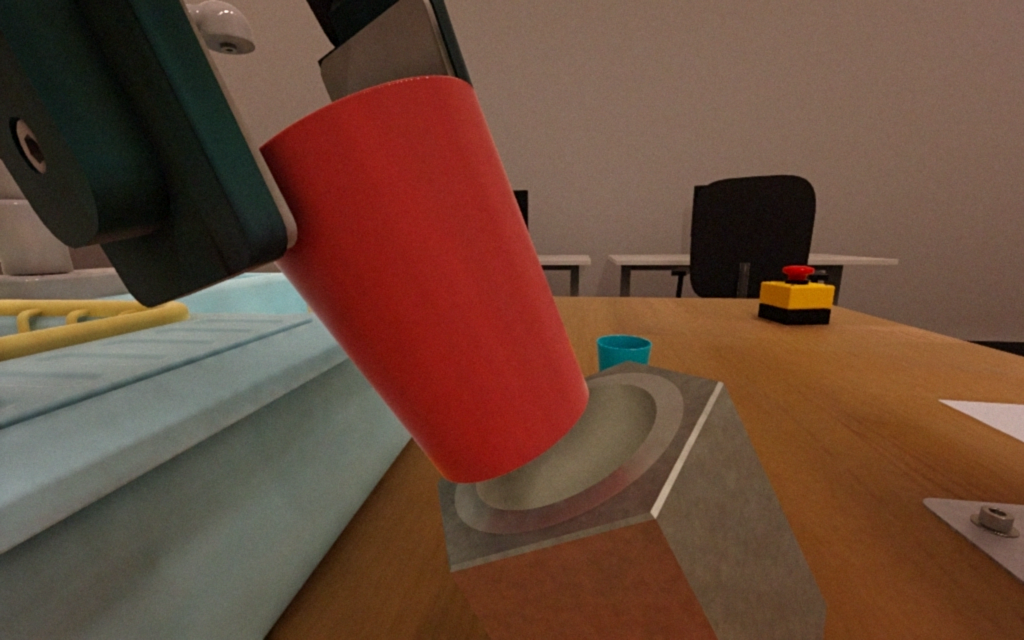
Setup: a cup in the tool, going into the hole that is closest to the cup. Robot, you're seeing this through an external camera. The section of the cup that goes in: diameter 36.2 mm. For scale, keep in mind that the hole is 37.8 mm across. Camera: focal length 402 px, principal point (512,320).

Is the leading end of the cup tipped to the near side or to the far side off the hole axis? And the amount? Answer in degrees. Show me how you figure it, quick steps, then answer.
Leading end at (513,423)
50 mm back along its center line: (373,175)
If it were straight, that would be at (376,178)
The difference has a component of 4.9 px to the near side
At about 2.02 px/mm, that's 4.9 / 2.02 = 2.4 mm
Its tail end leans asin(2.4 / 50) = 3° that way, so its leading end points to the far side
=> far side, 3°
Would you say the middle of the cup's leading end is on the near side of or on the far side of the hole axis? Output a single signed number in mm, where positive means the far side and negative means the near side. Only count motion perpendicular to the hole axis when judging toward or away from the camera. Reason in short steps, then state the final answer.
Leading end at (513,423), hole at (561,437)
Gap along the axis ≈ 7.6 mm
Pushed straight in, it lands at (531,457)
Its miss has a component of 2.8 px to the near side
Scale that way ≈ 2.35 px/mm
Offset = 2.8 / 2.35 = 1.2 mm
=> -1.2
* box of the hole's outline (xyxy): [476, 384, 656, 510]
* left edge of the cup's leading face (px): (439,466)
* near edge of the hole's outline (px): (594,484)
